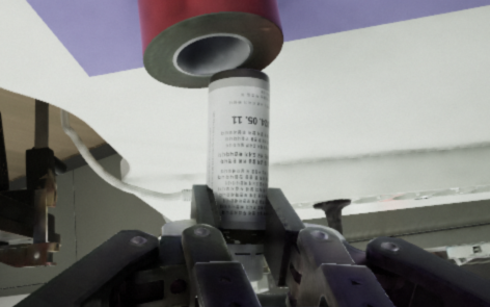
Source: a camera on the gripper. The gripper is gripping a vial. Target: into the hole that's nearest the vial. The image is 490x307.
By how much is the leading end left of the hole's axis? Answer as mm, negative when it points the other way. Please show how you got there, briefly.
Leading end at [239, 77], hole at [212, 56]
Gap along the axis ≈ 4.2 mm
Pushed straight in, it lands at [237, 67]
Its miss has a component of 23.4 px right
Scale that way ≈ 2.65 px/mm
Offset = 23.4 / 2.65 = 8.8 mm
So: -8.8

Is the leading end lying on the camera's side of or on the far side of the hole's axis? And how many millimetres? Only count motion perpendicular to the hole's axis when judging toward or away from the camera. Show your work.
Leading end at [239, 77], hole at [212, 56]
Gap along the axis ≈ 4.2 mm
Pushed straight in, it lands at [237, 67]
Its miss has a component of 14.8 px away from the camera
Scale that way ≈ 1.29 px/mm
Offset = 14.8 / 1.29 = 11.5 mm
So: far side, 11.5 mm

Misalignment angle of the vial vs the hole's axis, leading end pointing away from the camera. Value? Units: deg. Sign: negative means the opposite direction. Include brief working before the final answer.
If it were straight, the vial would be seen about 64° from end-on
It's seen about 71° from end-on
Its back end leans 71 - 64 = 7° away from the camera, so its leading end points towards the camera
So: -7

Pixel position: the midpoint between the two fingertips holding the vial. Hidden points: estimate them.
[233, 210]

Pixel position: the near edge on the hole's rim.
[209, 37]

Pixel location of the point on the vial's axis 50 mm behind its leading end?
[236, 205]

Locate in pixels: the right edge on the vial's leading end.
[269, 76]

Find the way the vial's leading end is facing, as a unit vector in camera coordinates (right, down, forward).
[0.03, -1.00, 0.04]

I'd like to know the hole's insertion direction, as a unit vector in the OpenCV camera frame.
[-0.09, -0.98, 0.19]
